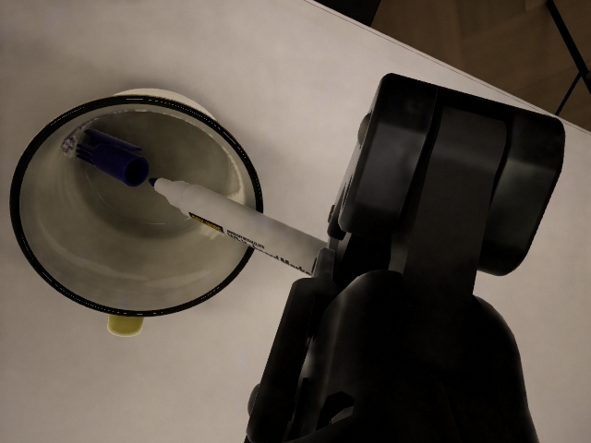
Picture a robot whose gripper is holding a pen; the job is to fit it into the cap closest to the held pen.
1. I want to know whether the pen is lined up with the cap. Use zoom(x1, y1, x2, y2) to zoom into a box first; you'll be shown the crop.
zoom(100, 130, 200, 230)
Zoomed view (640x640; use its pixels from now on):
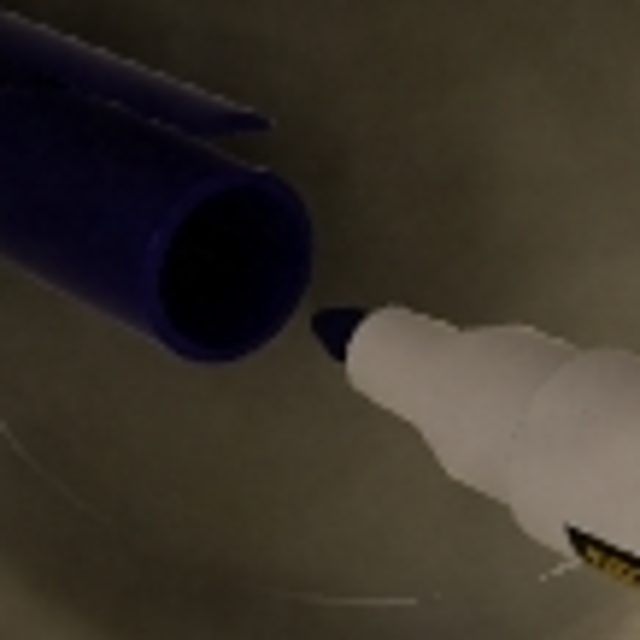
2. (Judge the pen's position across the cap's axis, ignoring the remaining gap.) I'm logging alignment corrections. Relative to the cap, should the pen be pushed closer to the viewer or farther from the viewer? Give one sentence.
It should be pushed closer to the viewer.
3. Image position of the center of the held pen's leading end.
[317, 319]
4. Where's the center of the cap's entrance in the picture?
[233, 268]
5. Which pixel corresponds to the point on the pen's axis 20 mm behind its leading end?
[501, 406]
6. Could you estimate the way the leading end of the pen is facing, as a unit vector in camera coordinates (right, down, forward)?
[-0.83, -0.36, 0.42]
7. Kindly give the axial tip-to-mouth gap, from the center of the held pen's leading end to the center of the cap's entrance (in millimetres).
7.6
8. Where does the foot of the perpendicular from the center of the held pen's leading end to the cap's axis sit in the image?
[298, 299]
